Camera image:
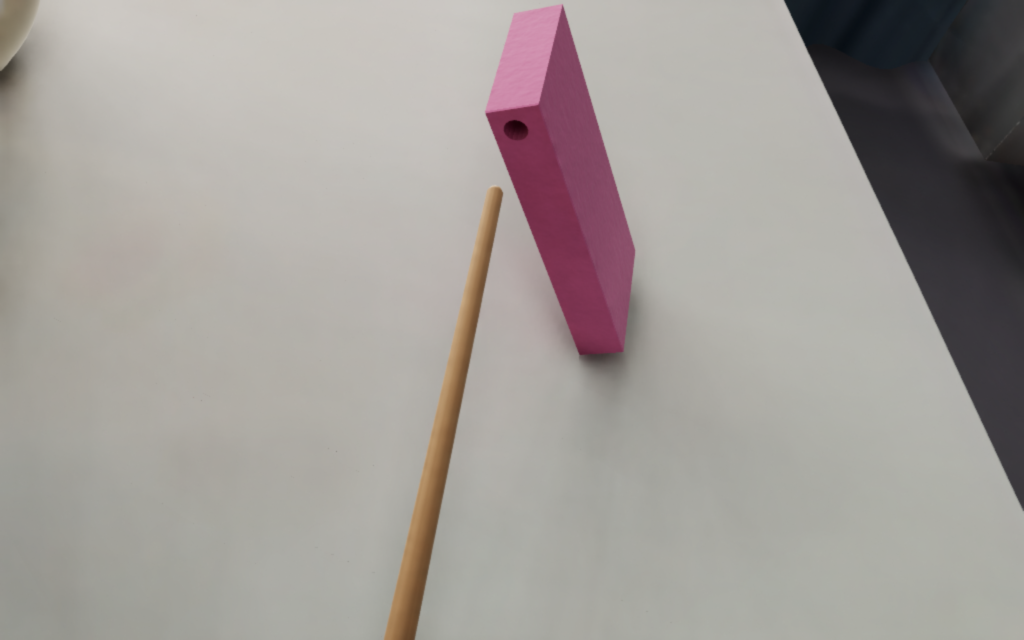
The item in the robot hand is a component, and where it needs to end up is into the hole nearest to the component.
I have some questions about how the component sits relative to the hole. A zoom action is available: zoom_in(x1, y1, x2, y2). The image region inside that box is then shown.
zoom_in(410, 70, 620, 280)
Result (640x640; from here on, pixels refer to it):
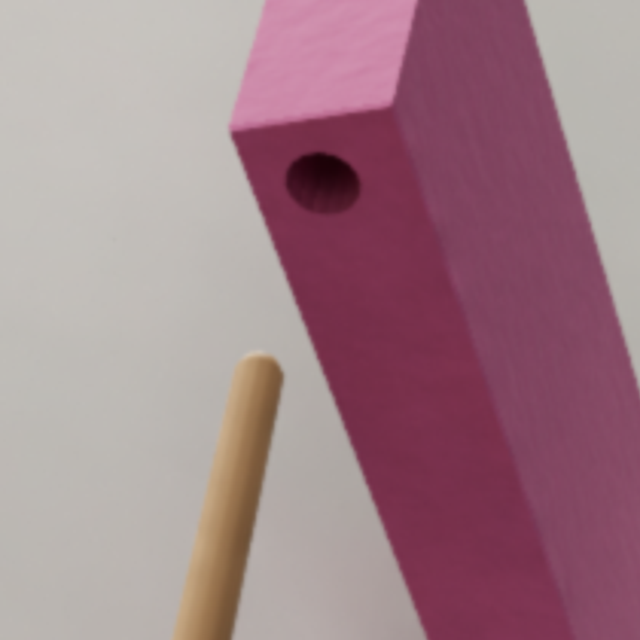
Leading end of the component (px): [262, 358]
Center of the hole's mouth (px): [322, 184]
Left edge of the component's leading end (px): [237, 352]
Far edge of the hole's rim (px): [315, 213]
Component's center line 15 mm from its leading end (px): [227, 523]
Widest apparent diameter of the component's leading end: 51 px
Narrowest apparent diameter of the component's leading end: 29 px
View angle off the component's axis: 55 degrees
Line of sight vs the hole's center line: 39 degrees
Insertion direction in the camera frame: [0.16, -0.75, 0.64]
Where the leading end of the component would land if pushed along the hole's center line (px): [299, 217]
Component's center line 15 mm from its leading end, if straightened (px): [226, 496]
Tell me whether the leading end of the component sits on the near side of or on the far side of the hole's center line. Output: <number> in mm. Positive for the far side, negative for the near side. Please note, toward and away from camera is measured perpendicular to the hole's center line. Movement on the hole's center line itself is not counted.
3.8
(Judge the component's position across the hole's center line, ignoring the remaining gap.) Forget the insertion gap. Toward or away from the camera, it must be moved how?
Toward the camera
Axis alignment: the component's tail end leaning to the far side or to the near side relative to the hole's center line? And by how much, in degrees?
12 degrees to the far side
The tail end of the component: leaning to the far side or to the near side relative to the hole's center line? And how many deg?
12 degrees to the far side
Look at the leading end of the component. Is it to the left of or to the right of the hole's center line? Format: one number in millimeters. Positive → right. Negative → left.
-1.1
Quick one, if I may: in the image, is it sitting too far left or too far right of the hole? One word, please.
left
